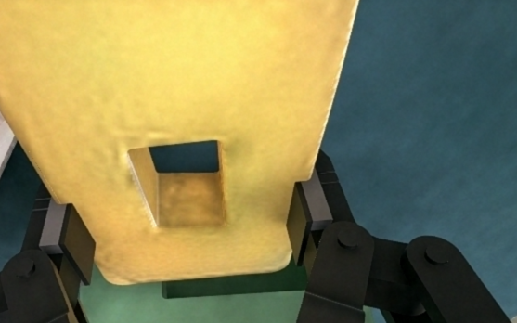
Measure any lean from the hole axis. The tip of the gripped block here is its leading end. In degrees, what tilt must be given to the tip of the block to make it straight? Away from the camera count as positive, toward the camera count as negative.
+10°
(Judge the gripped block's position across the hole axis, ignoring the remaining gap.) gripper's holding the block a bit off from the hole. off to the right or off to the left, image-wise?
to the left
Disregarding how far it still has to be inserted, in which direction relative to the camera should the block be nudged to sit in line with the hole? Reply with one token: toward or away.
away
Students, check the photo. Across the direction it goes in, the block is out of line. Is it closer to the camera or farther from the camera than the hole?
Closer
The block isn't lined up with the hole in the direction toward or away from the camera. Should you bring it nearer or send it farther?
Farther
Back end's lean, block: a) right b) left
b
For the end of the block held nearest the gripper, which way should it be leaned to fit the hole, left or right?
right
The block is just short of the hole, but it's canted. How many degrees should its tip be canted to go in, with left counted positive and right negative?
+8°
